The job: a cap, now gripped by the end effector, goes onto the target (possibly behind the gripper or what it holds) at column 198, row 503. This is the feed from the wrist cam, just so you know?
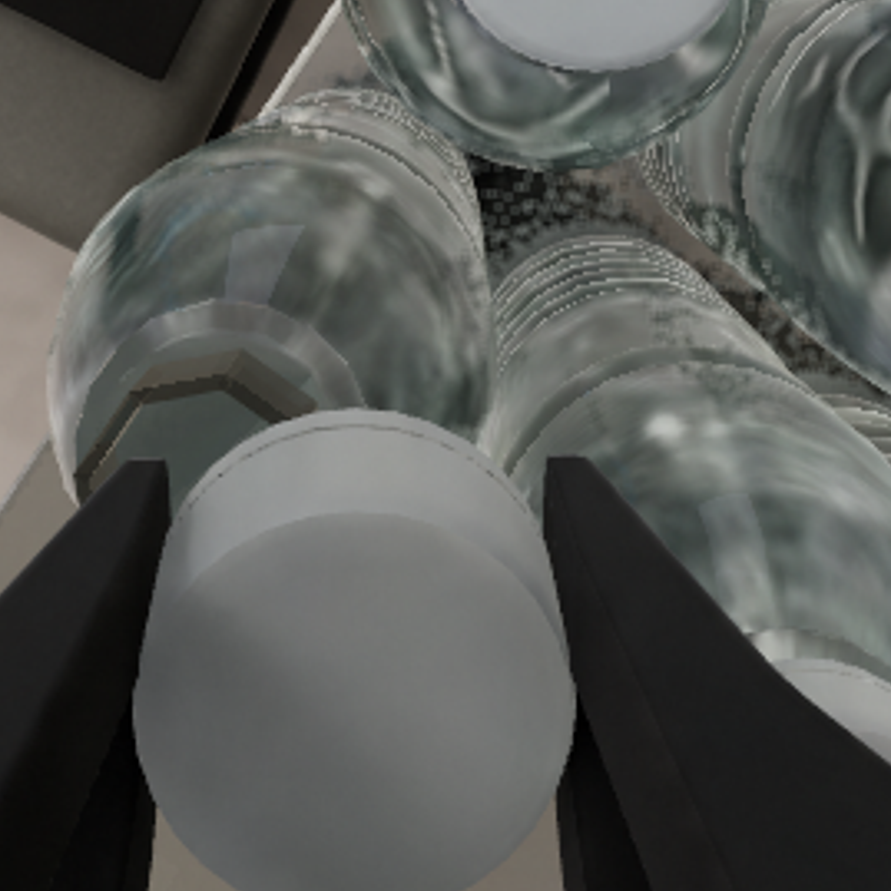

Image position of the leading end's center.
(354, 595)
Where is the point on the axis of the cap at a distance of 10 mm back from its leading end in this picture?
(355, 681)
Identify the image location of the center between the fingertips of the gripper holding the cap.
(357, 524)
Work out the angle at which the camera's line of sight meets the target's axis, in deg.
19 degrees
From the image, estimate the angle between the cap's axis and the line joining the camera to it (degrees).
31 degrees
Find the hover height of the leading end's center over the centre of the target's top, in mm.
26.6 mm
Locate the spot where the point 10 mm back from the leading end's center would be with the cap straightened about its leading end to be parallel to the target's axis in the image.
(344, 653)
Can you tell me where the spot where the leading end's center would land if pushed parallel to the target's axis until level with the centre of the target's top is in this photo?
(373, 483)
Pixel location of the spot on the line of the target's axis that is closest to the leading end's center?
(137, 619)
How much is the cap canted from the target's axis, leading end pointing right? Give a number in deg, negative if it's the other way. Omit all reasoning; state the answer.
-7
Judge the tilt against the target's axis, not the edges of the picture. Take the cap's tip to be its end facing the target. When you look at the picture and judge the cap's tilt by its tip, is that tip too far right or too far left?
The tip is too far left.
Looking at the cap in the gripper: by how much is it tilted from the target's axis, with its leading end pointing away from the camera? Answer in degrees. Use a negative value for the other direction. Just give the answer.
-9
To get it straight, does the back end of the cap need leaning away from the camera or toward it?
Toward the camera
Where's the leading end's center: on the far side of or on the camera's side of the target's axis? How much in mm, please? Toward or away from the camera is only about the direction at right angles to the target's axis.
Camera's side, 7.0 mm
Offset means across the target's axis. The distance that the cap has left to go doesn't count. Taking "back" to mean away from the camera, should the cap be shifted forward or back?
back
